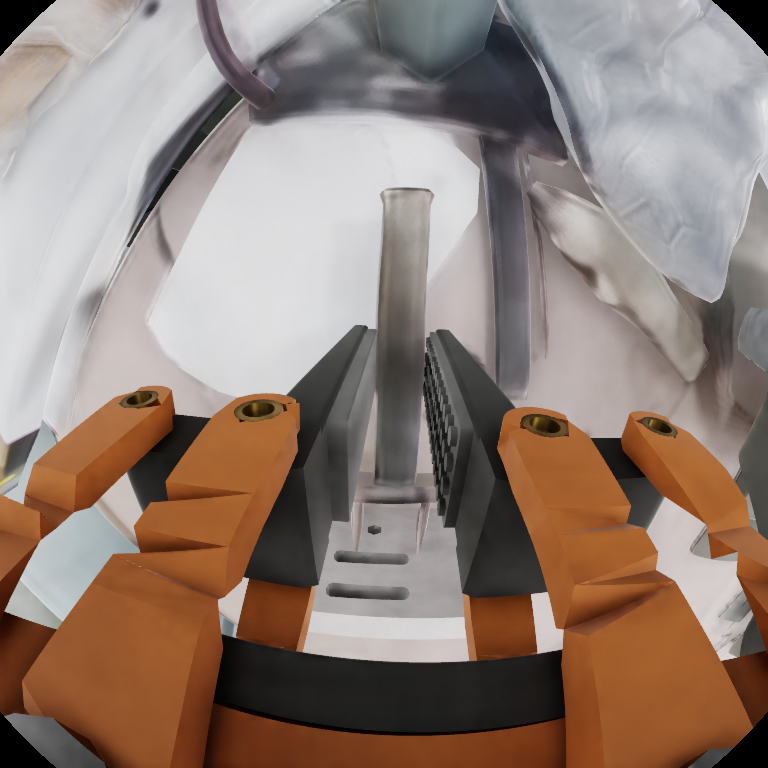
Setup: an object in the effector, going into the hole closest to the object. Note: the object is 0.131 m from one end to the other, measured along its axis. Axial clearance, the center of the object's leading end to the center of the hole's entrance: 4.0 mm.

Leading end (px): (386, 552)
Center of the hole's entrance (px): (371, 558)
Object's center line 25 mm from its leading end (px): (389, 500)
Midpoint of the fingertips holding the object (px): (400, 362)
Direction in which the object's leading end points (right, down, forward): [-0.04, 0.98, 0.20]
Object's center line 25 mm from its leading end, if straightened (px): (388, 502)
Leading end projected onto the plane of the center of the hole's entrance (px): (386, 559)
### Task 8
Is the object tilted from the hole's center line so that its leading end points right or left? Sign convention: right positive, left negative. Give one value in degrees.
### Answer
-1
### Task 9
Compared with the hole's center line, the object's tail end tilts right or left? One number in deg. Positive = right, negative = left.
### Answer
1
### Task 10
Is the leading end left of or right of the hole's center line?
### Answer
Right
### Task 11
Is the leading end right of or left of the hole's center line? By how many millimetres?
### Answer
6 mm right
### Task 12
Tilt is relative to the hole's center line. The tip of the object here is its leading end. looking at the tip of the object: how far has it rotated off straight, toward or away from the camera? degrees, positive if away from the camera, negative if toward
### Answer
-4°
